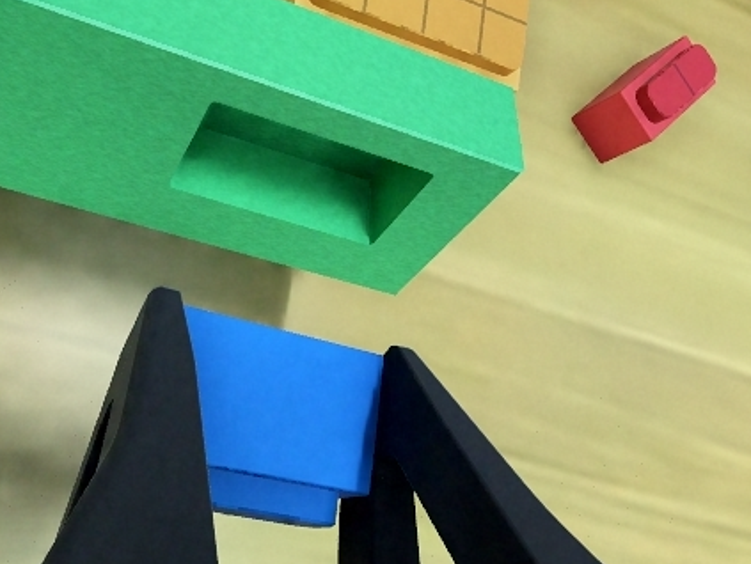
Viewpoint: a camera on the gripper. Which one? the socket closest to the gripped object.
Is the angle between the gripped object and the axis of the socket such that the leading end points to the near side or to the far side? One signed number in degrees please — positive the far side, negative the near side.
-15

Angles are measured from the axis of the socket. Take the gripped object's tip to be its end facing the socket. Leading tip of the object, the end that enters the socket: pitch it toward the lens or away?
Away

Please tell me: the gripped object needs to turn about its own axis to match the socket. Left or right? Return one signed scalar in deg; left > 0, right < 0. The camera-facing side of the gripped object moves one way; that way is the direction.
+1

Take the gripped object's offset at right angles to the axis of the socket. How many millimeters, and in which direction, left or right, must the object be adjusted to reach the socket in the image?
5 mm, right

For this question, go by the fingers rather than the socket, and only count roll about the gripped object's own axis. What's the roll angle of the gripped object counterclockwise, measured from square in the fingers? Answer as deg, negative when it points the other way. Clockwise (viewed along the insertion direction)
-1

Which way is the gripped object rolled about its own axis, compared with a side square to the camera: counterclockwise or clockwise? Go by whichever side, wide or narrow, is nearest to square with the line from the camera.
Clockwise

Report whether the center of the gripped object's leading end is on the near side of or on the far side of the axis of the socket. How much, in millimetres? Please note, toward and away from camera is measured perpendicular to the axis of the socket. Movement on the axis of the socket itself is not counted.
0 mm
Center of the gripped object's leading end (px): [262, 341]
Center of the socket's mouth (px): [299, 180]
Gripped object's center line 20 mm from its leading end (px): [241, 484]
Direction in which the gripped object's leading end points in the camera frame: [0.13, -0.96, 0.26]
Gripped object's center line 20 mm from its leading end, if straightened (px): [256, 476]
